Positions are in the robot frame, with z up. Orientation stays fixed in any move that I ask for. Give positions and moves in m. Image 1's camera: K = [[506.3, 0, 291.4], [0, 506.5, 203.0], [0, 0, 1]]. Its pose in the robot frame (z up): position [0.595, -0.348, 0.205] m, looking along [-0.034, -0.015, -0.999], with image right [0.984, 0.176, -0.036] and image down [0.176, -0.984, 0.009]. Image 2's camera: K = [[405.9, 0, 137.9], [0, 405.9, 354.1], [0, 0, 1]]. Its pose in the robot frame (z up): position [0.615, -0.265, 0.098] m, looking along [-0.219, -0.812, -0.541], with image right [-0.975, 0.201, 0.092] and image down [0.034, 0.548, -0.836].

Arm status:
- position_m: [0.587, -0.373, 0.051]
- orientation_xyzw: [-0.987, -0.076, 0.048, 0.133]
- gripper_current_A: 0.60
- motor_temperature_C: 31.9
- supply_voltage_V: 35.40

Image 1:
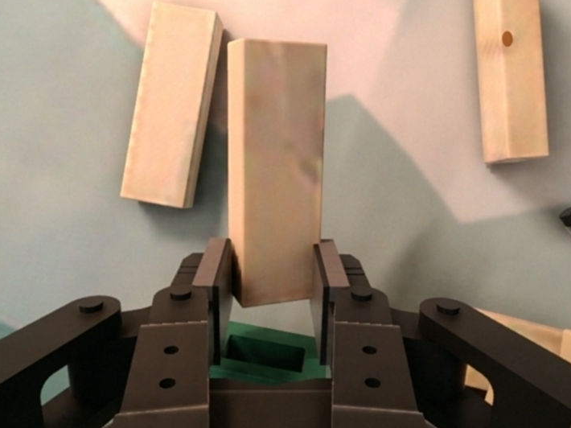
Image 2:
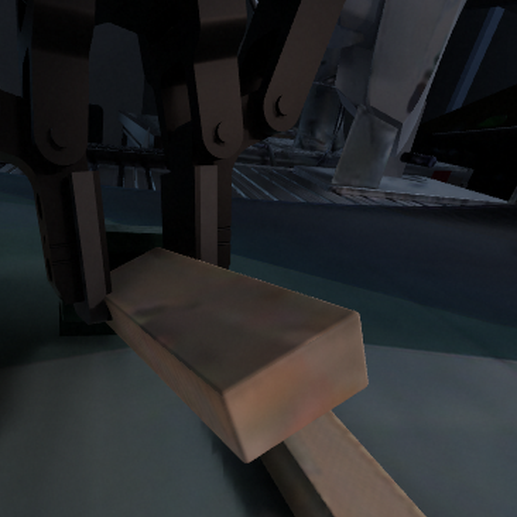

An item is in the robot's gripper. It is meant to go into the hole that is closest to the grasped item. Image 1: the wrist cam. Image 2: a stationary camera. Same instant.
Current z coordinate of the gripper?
0.051

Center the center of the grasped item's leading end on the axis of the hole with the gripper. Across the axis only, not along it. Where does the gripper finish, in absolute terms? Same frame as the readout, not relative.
[0.587, -0.373, 0.051]
